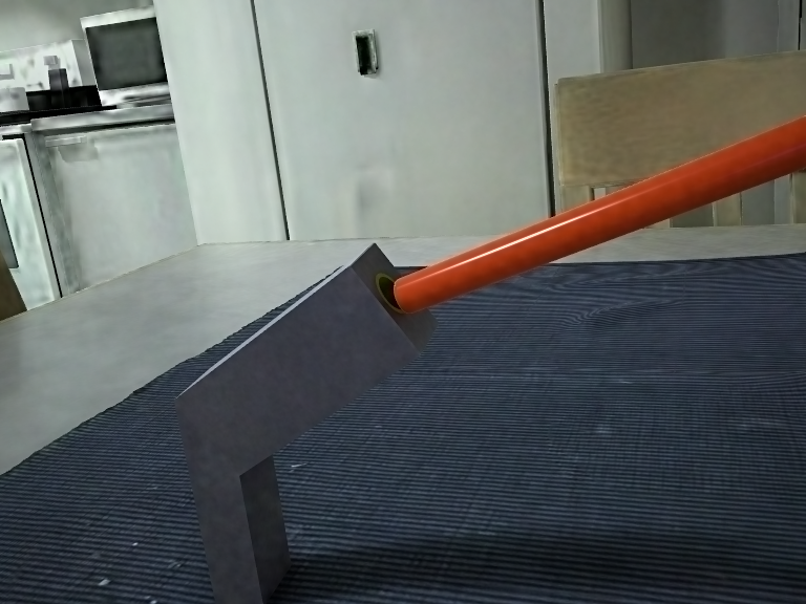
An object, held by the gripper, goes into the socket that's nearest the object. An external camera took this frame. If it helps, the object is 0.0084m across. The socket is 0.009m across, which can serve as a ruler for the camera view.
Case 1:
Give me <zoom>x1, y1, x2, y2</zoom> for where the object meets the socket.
<zoom>350, 230, 500, 380</zoom>
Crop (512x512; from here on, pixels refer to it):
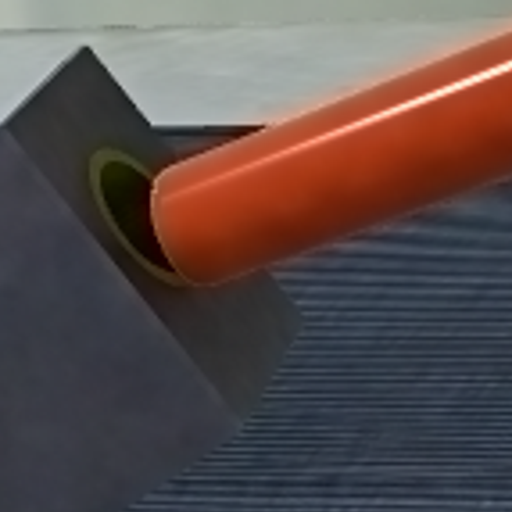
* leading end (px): (186, 228)
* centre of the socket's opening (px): (145, 216)
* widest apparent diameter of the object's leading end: 127 px
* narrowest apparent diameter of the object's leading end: 63 px
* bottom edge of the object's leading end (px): (213, 285)
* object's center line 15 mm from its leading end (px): (378, 154)
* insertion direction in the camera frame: [-0.74, 0.53, 0.41]
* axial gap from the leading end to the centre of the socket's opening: 3.6 mm
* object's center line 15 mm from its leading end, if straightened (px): (361, 104)
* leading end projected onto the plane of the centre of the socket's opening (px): (146, 257)
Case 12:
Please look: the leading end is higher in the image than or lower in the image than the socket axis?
lower
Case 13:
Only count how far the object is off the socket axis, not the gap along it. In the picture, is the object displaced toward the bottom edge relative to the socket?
Yes
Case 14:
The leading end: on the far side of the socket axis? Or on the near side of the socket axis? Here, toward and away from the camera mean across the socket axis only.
near side
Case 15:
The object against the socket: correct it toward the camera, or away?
away
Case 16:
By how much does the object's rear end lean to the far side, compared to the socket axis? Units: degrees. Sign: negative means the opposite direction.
-6
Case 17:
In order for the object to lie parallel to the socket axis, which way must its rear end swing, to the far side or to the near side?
far side
